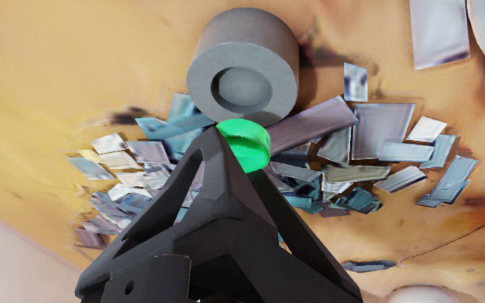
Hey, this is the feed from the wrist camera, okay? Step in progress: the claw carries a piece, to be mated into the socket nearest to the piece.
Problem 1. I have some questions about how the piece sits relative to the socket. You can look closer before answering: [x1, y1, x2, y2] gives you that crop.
[200, 30, 330, 160]
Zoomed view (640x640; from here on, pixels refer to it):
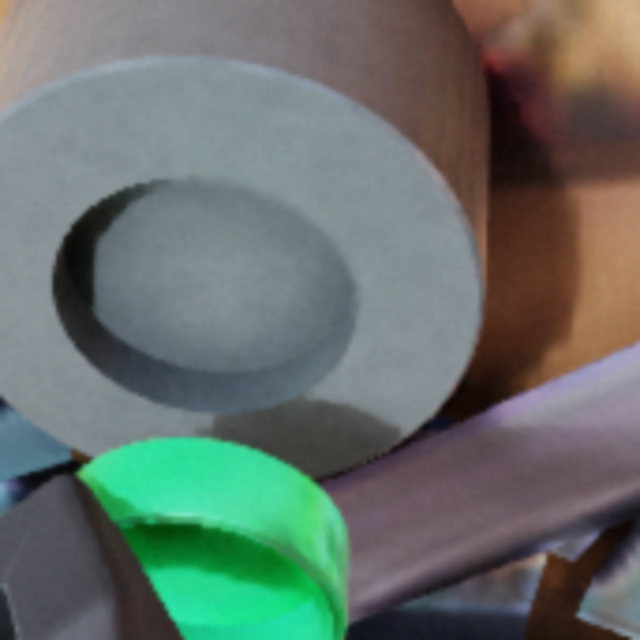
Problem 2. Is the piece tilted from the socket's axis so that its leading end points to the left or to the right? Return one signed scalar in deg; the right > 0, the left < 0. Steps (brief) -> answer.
Leading end at (202, 532)
10 mm back along its center line: (190, 611)
If it were straight, that would be at (189, 611)
The difference has a component of 0.2 px to the right
At about 10.4 px/mm, that's 0.2 / 10.4 = 0.0 mm
Its rear end leans asin(0.0 / 10) = 0° that way
=> 0
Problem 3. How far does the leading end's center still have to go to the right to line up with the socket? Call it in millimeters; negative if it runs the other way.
-3.8
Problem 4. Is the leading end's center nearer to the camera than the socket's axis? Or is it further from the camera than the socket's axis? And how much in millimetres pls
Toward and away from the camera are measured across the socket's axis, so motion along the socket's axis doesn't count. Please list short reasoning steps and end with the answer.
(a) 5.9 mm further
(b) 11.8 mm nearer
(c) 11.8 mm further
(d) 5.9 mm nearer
Leading end at (202, 532), socket at (203, 304)
Gap along the axis ≈ 20.0 mm
Pushed straight in, it lands at (225, 392)
Its miss has a component of 82.4 px further from the camera
Scale that way ≈ 7.0 px/mm
Offset = 82.4 / 7.0 = 11.8 mm
=> c
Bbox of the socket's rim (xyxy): [52, 177, 357, 413]
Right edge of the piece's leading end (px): (347, 557)
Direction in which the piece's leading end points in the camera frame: [0.12, -0.78, 0.61]
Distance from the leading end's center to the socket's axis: 12.4 mm
